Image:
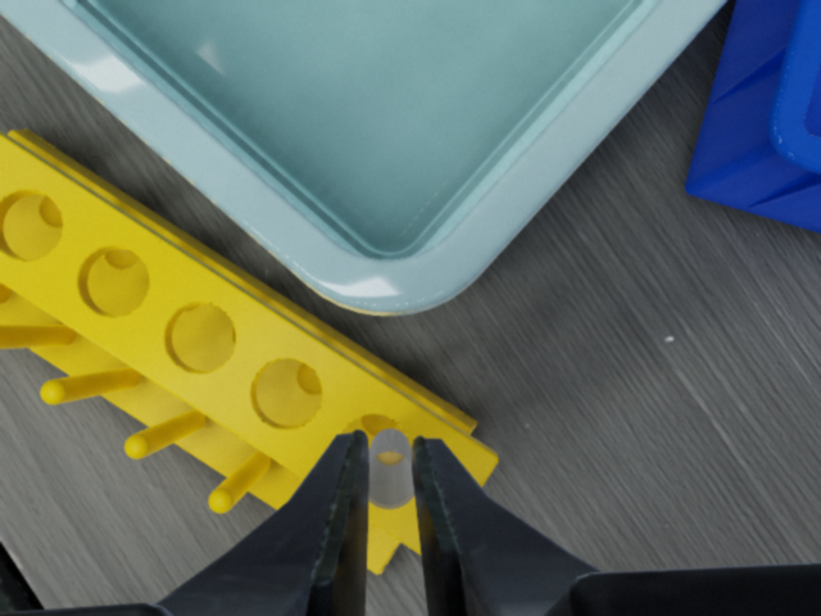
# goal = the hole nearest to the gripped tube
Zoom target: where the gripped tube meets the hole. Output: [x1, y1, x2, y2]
[260, 340, 470, 550]
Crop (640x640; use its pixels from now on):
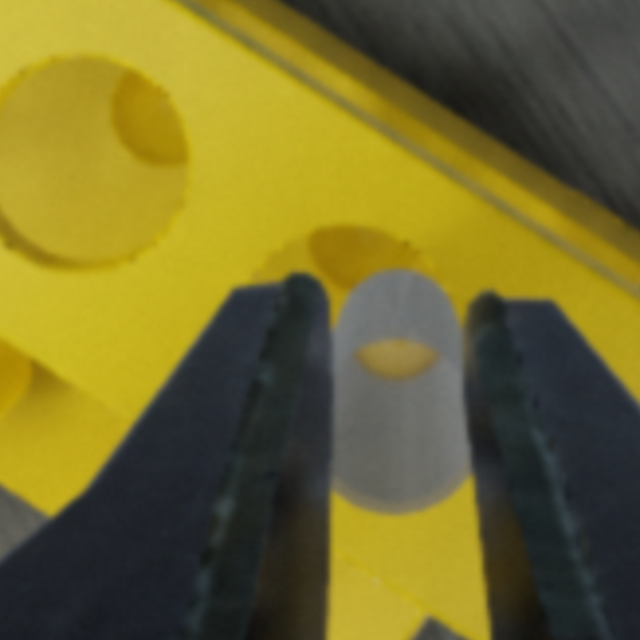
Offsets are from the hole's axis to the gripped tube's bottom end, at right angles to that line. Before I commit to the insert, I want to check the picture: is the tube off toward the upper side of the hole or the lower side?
It's off toward the upper side in the picture.
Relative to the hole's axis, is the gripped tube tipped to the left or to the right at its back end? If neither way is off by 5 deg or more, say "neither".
neither
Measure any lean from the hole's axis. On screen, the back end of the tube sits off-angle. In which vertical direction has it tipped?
Up
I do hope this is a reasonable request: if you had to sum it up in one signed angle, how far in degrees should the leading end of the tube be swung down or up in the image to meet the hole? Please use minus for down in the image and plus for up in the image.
+5°
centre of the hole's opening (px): (346, 334)
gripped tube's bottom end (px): (398, 323)
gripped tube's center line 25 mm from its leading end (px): (397, 347)
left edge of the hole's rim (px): (237, 335)
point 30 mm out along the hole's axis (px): (335, 393)
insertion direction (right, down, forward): [-0.02, 0.03, 1.00]
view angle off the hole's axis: 10 deg
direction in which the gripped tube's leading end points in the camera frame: [-0.03, 0.11, 0.99]
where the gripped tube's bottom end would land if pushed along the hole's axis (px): (398, 316)
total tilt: 5 deg
